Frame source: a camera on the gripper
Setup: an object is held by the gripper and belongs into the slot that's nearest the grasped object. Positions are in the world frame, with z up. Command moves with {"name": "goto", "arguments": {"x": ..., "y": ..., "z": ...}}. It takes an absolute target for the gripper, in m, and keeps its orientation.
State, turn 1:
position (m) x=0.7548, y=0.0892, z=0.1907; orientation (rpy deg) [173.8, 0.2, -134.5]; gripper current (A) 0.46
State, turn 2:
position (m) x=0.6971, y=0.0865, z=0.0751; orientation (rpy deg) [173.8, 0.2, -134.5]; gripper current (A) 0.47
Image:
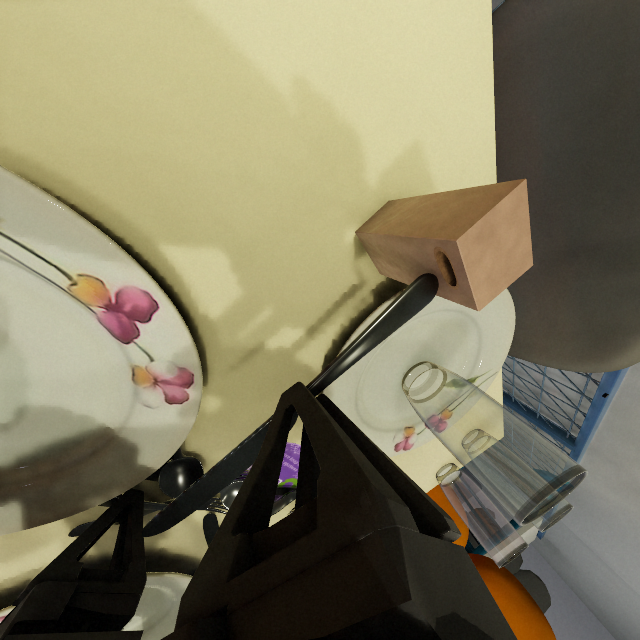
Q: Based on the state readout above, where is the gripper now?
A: x=0.6971, y=0.0865, z=0.0751

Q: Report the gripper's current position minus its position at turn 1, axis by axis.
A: x=-0.0577, y=-0.0027, z=-0.1156
